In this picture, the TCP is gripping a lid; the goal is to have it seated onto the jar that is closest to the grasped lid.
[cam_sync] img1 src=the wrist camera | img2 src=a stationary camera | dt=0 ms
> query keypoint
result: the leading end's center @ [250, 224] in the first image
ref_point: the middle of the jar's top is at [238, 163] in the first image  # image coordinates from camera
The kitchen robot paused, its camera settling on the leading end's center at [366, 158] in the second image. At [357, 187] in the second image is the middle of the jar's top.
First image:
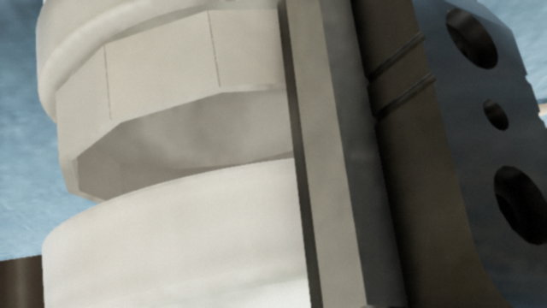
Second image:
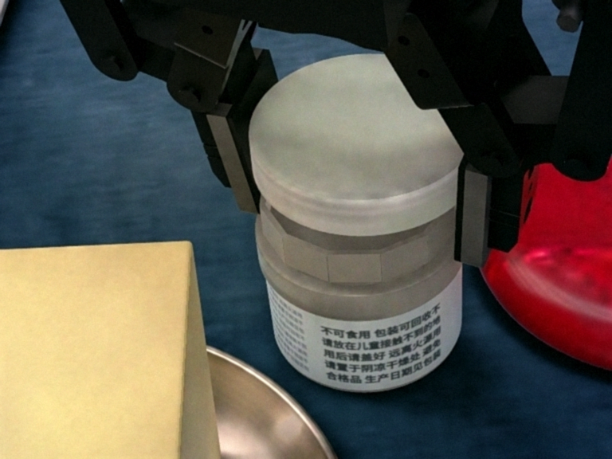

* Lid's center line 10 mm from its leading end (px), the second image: [364, 125]
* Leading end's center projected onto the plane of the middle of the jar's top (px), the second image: [367, 184]
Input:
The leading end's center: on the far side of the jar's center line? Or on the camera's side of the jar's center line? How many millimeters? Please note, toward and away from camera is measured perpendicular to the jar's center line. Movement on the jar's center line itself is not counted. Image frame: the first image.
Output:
Far side, 2 mm
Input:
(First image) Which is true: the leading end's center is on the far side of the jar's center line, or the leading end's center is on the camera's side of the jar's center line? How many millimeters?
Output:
Far side, 2 mm
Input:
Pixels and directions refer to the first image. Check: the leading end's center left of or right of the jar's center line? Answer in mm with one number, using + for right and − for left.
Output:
0
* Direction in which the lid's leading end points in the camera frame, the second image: [0.06, 0.73, 0.68]
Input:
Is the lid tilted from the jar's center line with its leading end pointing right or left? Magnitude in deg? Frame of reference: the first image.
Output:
0°
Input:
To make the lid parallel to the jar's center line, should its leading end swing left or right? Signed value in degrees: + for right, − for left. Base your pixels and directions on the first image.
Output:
0
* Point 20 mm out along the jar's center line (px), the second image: [352, 121]
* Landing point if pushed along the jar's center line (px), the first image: [241, 169]
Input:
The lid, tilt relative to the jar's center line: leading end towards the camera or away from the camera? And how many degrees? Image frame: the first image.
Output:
Towards, 1°
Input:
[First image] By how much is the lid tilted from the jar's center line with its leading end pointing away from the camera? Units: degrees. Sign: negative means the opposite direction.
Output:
-1
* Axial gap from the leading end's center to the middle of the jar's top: 8 mm
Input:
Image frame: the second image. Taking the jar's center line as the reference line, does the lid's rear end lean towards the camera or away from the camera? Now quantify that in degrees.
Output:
0°
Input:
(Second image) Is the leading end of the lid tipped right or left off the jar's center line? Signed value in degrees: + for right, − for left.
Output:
-1
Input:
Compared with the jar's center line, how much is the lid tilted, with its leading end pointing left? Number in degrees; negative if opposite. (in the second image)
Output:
1
